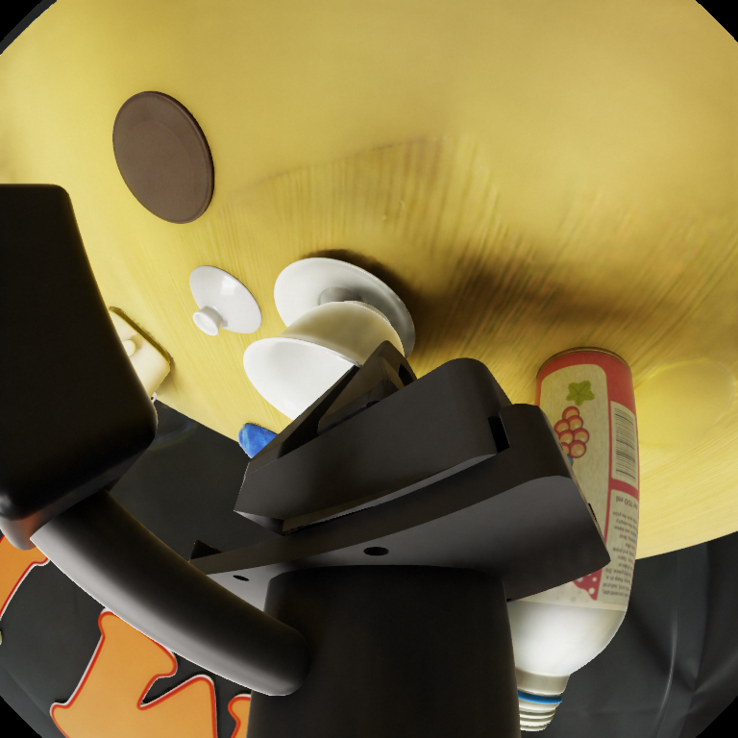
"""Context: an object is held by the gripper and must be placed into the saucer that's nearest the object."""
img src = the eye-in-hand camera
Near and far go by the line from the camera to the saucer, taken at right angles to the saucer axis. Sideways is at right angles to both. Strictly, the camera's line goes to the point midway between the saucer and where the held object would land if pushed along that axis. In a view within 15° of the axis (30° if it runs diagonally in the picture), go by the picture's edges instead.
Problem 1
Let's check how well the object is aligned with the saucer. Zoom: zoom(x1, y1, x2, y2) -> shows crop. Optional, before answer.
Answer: zoom(180, 130, 540, 490)
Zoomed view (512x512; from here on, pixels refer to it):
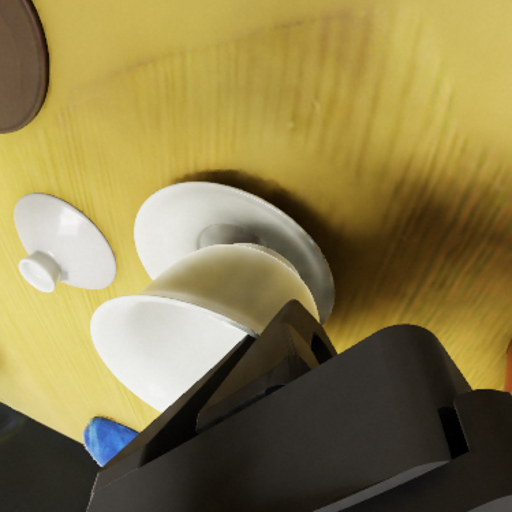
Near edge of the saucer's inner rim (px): (261, 208)
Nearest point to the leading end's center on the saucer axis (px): (222, 283)
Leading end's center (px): (258, 277)
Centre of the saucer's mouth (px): (227, 273)
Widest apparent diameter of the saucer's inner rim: 201 px
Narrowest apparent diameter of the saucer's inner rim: 125 px

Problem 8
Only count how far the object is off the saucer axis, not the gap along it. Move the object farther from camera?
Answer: Yes
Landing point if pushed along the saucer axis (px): (263, 267)
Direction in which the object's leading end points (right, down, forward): [0.34, -0.77, 0.54]
